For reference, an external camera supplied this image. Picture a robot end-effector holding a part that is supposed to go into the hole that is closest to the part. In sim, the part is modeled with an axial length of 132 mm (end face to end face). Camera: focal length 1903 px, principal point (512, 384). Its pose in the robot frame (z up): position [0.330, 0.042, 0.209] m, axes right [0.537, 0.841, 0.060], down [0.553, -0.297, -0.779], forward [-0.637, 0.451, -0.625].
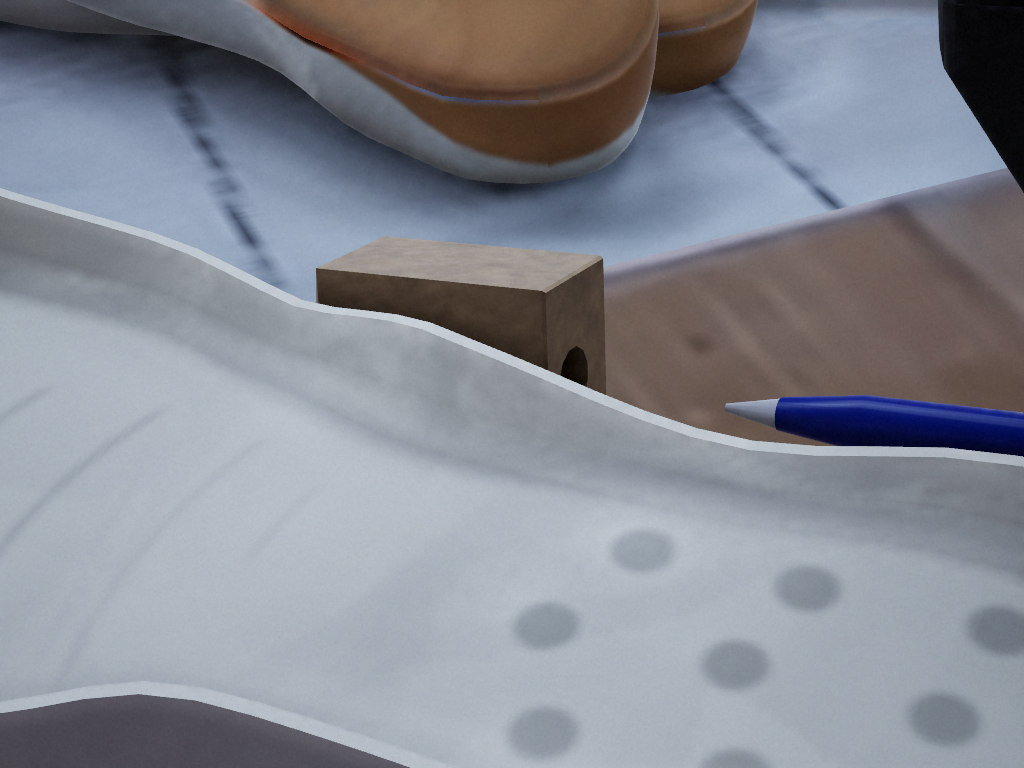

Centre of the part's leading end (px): (726, 407)
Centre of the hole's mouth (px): (573, 380)
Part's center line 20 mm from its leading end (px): (863, 424)
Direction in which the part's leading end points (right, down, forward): [-0.89, -0.11, 0.44]
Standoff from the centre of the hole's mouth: 22.6 mm
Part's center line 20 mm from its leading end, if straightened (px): (863, 424)
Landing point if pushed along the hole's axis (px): (580, 389)
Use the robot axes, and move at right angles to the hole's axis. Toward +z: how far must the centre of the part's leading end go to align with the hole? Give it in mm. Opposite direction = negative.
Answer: 2.6
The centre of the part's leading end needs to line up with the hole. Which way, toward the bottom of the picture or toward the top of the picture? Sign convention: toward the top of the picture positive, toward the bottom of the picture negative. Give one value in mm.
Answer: 1.2
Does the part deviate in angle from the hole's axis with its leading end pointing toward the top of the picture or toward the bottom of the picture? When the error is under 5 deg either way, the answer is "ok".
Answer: ok
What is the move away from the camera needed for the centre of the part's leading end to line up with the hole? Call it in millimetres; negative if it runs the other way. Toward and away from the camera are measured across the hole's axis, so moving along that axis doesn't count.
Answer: -2.8
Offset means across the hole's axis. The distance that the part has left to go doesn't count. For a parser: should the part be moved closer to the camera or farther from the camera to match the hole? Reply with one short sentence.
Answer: It should be moved closer to the camera.
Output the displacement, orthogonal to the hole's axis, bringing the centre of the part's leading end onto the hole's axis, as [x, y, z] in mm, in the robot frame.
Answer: [0.3, -1.7, 2.6]
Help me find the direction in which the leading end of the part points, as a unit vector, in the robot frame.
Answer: [-0.82, -0.52, -0.24]
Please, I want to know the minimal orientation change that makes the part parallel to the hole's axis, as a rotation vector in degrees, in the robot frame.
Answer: [0, 0, 0]
